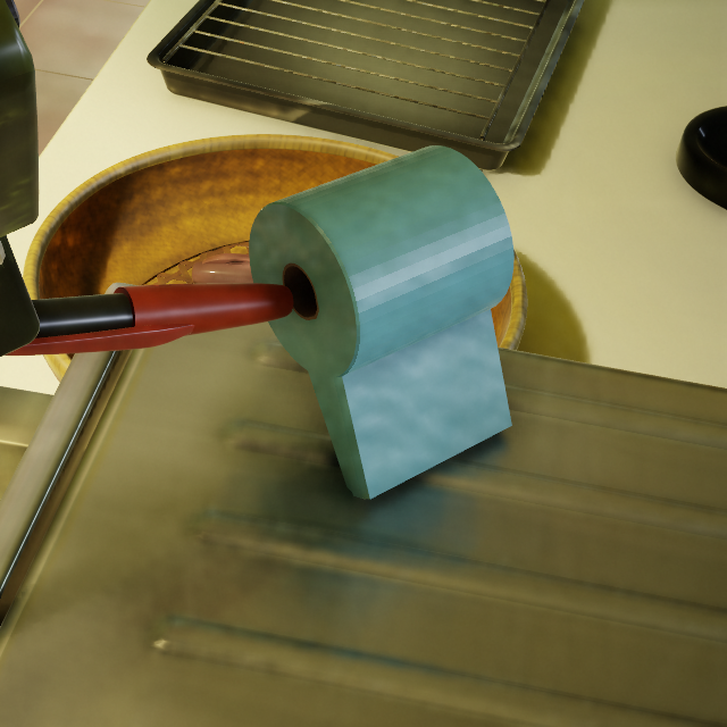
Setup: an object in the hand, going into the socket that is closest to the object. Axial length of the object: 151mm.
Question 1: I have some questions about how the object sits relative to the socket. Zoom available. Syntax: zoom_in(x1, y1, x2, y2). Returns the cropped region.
zoom_in(130, 200, 380, 450)
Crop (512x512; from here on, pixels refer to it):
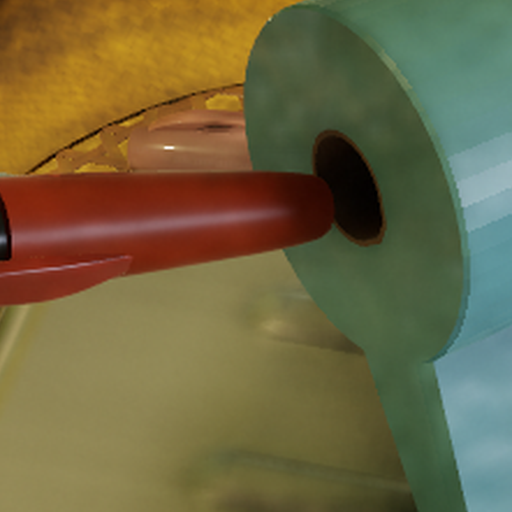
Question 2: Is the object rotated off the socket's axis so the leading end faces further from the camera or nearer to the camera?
further
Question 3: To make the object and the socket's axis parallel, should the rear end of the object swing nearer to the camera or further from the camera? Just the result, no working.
further
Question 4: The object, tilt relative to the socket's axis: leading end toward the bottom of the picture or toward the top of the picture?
down
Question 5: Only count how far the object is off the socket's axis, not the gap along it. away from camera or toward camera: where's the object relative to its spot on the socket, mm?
away from camera, 3.0 mm
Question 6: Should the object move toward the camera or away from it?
toward
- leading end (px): (318, 206)
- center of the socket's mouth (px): (348, 189)
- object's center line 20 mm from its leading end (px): (145, 221)
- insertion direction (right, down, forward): [0.79, -0.36, 0.50]
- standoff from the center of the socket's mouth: 0.23 cm
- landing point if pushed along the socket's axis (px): (337, 199)
